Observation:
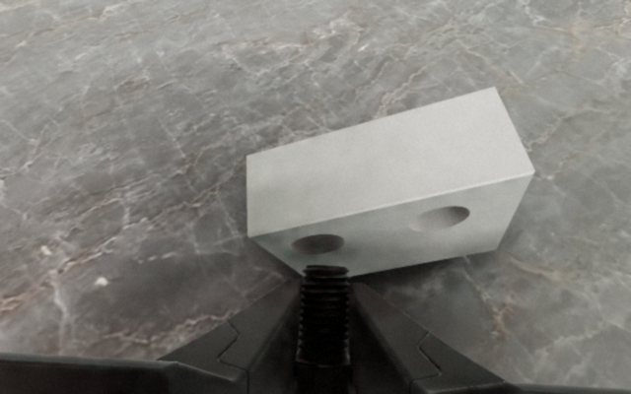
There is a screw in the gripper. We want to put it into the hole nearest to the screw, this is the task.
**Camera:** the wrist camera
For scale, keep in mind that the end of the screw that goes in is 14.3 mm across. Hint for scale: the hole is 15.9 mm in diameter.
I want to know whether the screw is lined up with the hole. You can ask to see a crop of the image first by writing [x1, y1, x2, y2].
[150, 134, 410, 394]
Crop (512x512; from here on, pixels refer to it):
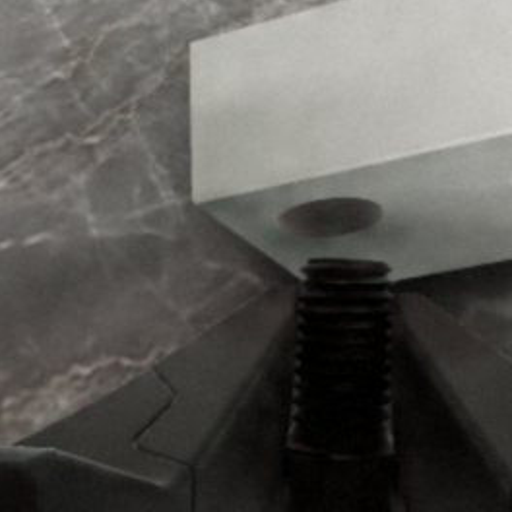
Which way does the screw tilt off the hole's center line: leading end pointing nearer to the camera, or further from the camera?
Nearer
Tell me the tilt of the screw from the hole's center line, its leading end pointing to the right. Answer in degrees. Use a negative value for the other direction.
10
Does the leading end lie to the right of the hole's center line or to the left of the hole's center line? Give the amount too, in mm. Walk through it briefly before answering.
Leading end at (347, 261), hole at (330, 218)
Gap along the axis ≈ 5.1 mm
Pushed straight in, it lands at (343, 228)
Its miss has a component of 11.7 px to the right
Scale that way ≈ 6.72 px/mm
Offset = 11.7 / 6.72 = 1.7 mm
=> Right, 1.7 mm
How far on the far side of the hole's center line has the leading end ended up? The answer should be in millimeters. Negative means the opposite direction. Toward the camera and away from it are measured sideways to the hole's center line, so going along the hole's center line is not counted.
4.9
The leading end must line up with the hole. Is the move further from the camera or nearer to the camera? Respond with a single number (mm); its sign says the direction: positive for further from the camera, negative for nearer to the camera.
-4.9
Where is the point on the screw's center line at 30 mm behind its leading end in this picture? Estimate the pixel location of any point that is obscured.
(336, 483)
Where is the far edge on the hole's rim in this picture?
(332, 236)
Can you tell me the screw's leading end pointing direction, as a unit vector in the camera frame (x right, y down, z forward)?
[0.05, -0.97, 0.26]
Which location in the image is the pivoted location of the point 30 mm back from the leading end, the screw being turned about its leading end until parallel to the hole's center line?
(374, 488)
